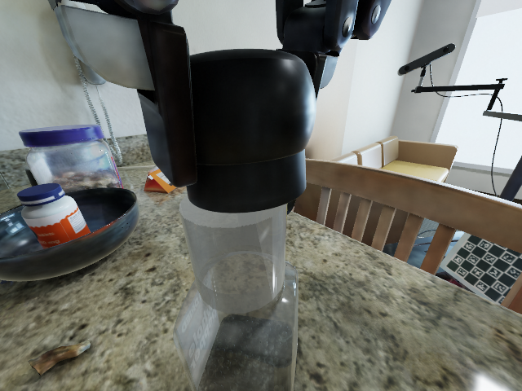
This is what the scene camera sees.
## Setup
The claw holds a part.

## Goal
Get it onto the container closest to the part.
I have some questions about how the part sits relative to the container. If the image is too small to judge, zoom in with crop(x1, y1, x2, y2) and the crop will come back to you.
crop(70, 0, 370, 300)
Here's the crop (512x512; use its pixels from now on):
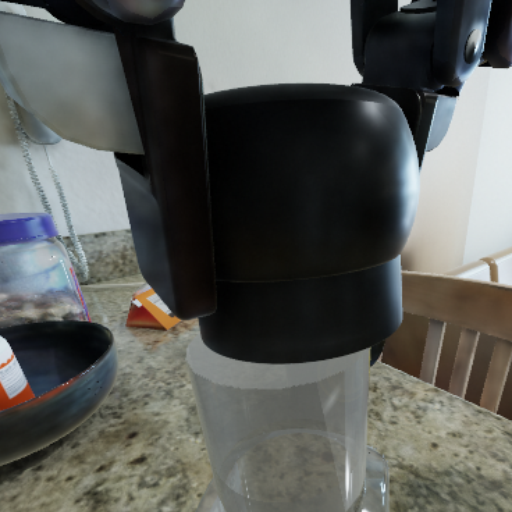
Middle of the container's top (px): (279, 338)
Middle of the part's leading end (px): (302, 318)
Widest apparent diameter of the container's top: 186 px
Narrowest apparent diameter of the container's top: 81 px
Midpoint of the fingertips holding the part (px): (290, 277)
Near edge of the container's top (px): (279, 389)
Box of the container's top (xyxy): [184, 306, 370, 389]
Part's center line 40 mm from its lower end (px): (283, 130)
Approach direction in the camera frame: [0.03, 0.90, 0.43]
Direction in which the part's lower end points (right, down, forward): [0.07, 0.92, 0.39]
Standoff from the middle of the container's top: 0.28 cm
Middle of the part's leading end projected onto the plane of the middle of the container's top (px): (303, 328)

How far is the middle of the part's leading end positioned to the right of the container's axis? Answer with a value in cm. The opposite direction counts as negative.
0.59

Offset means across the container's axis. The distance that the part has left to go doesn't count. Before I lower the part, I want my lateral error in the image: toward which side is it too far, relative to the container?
The right.

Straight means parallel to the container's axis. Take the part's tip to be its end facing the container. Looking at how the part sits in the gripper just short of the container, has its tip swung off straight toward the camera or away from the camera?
Its tip has swung 3° toward the camera.

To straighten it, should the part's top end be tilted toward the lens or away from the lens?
Toward the lens, 3 degrees.

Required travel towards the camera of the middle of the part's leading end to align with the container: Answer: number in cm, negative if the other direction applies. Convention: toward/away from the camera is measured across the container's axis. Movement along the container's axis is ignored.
0.43

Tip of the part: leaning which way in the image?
Right

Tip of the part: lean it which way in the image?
Left
